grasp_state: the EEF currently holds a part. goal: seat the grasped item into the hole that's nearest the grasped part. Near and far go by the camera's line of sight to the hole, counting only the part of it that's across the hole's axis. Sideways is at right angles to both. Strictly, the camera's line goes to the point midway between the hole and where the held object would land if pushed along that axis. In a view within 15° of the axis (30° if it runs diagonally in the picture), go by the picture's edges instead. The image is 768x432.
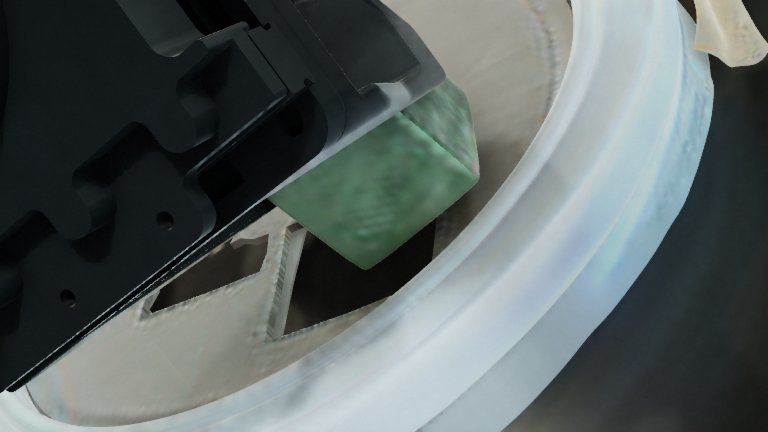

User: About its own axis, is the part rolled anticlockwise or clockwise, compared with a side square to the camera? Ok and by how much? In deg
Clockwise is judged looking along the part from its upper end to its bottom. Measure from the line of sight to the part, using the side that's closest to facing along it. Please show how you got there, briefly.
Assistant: Across its bottom, its midline runs from (364, 229) to (477, 135)
Square to the camera, that would run from (370, 244) to (469, 122)
So it's rolled about 24° clockwise
So: 24 degrees clockwise

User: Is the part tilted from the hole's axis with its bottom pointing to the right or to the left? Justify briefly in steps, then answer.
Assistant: Bottom at (419, 183)
10 mm back along its center line: (382, 153)
If it were straight, that would be at (392, 146)
The difference has a component of 11.8 px to the left
At about 5.4 px/mm, that's 11.8 / 5.4 = 2.2 mm
Its upper end leans asin(2.2 / 10) = 13° that way, so its bottom points to the right
So: Right

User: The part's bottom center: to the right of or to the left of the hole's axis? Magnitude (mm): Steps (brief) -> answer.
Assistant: Bottom at (419, 183), hole at (354, 250)
Gap along the axis ≈ 4.1 mm
Pushed straight in, it lands at (430, 198)
Its miss has a component of 92.2 px to the right
Scale that way ≈ 5.24 px/mm
Offset = 92.2 / 5.24 = 17.6 mm
So: 17.6 mm right

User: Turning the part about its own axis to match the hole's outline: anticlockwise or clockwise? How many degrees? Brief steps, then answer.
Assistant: Across its bottom, its midline runs from (364, 229) to (477, 135)
Matched to the hole, that would run from (364, 223) to (478, 141)
So it's rolled about 7° anticlockwise
So: 7 degrees clockwise
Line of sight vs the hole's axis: 58 degrees
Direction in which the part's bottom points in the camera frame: [0.71, 0.56, 0.44]
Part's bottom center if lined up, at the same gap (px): (343, 236)
